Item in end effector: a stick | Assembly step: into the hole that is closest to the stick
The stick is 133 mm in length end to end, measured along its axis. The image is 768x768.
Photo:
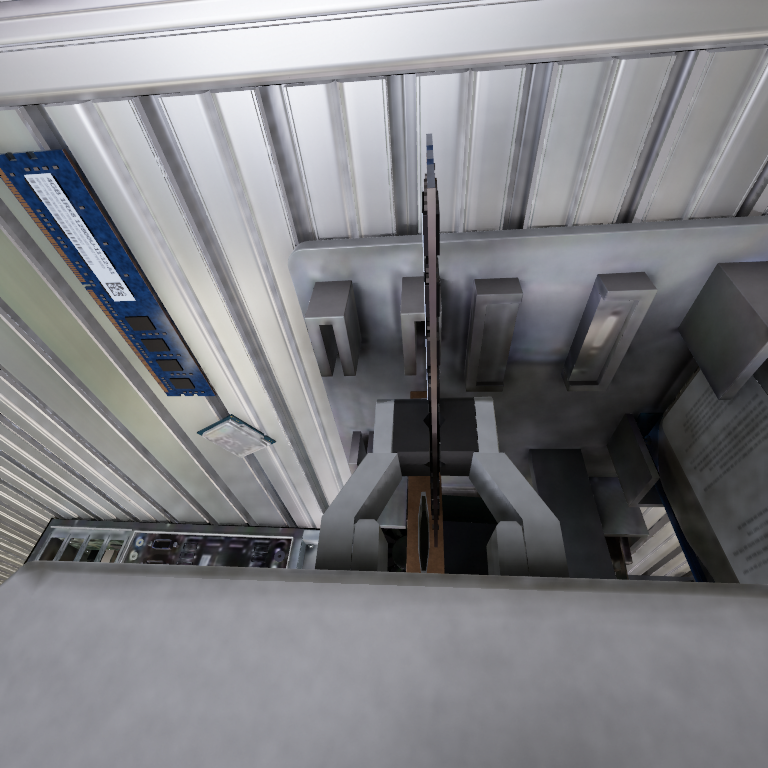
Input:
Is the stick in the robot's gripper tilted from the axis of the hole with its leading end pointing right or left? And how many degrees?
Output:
Right, 1 degree

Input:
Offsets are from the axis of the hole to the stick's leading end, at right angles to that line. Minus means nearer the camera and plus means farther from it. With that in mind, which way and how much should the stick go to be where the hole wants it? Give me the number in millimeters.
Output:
-7 mm

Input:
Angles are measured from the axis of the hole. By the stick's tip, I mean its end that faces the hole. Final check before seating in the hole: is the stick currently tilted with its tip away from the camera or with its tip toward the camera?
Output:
It is tilted with its tip 4° toward the camera.

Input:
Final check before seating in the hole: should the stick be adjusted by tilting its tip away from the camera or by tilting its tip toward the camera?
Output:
It should be adjusted by tilting its tip 4° away from the camera.

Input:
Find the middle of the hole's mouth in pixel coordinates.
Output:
(423, 531)

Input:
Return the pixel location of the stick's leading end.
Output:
(435, 511)

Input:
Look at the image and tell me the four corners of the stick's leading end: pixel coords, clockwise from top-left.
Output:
(432, 479), (435, 479), (437, 547), (434, 547)

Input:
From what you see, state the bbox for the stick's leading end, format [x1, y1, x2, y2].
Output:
[432, 479, 437, 547]

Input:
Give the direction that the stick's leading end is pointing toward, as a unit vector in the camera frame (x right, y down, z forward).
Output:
[0.09, 0.70, 0.71]

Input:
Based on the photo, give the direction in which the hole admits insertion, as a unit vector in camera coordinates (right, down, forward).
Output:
[0.09, 0.65, 0.75]

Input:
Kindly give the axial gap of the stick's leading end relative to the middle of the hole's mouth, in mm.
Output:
5 mm

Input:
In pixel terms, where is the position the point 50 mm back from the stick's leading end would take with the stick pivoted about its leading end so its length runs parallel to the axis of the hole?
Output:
(435, 445)

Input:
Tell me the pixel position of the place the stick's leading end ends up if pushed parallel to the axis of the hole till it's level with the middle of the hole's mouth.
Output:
(435, 515)
